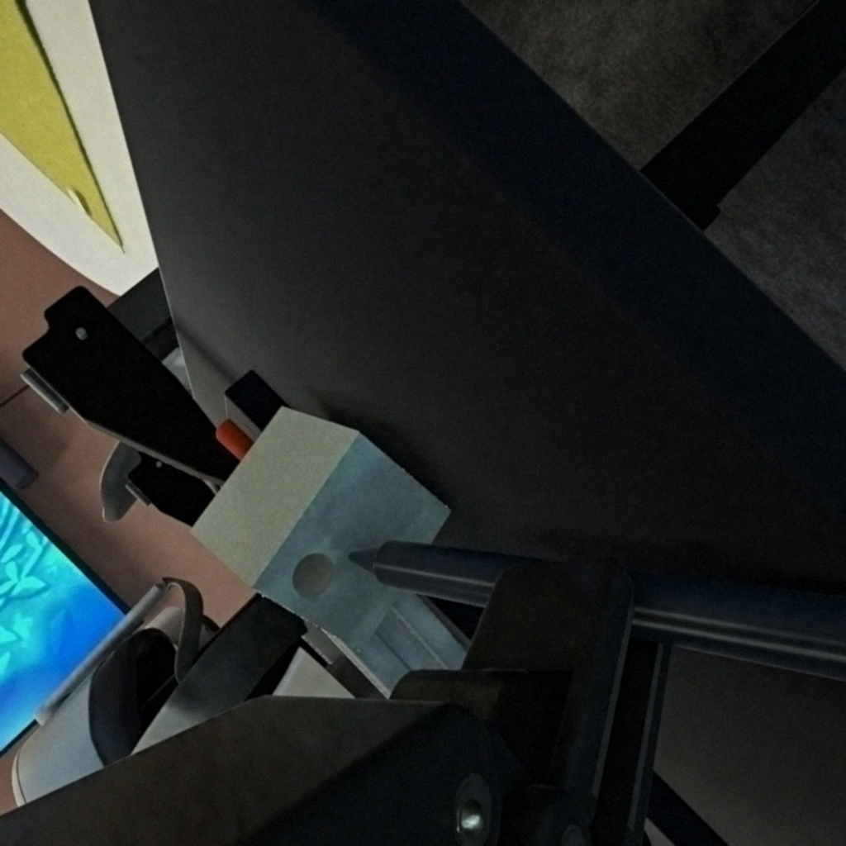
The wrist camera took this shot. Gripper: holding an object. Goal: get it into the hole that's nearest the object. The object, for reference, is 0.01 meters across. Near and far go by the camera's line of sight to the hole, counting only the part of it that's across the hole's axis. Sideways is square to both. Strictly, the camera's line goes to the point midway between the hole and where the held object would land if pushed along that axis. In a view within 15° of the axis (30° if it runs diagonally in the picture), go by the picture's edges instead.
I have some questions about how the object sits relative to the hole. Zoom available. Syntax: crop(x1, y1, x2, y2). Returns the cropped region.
crop(230, 440, 490, 700)
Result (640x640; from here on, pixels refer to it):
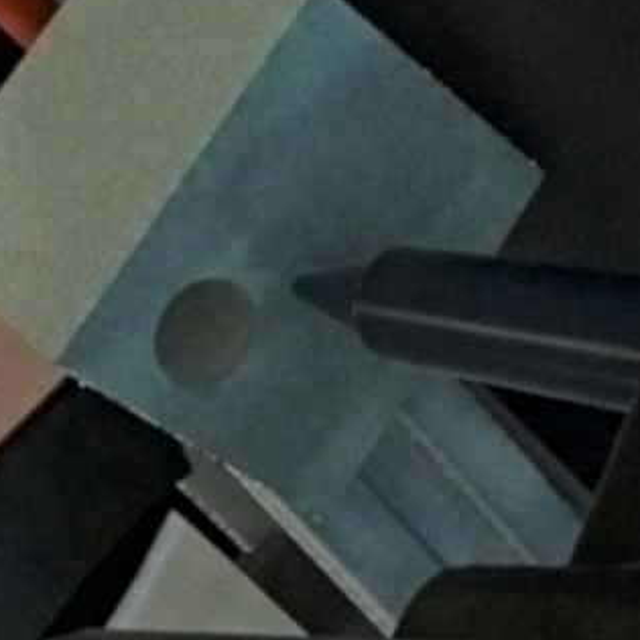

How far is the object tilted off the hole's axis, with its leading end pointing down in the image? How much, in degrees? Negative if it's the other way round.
+13

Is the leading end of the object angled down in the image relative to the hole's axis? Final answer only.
Yes

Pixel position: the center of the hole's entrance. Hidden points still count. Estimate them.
(206, 333)

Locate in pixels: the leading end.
(297, 286)

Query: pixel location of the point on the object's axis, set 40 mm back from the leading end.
(621, 340)

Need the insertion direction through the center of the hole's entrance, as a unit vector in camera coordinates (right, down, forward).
[-0.58, -0.15, 0.80]

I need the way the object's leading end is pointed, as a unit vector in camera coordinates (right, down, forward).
[-0.69, 0.04, 0.73]

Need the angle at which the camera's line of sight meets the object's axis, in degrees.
38 degrees

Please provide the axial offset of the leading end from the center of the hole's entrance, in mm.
9.4 mm

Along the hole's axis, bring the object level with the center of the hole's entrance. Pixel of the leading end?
(249, 256)

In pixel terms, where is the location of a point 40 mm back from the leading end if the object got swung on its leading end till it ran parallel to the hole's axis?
(566, 455)
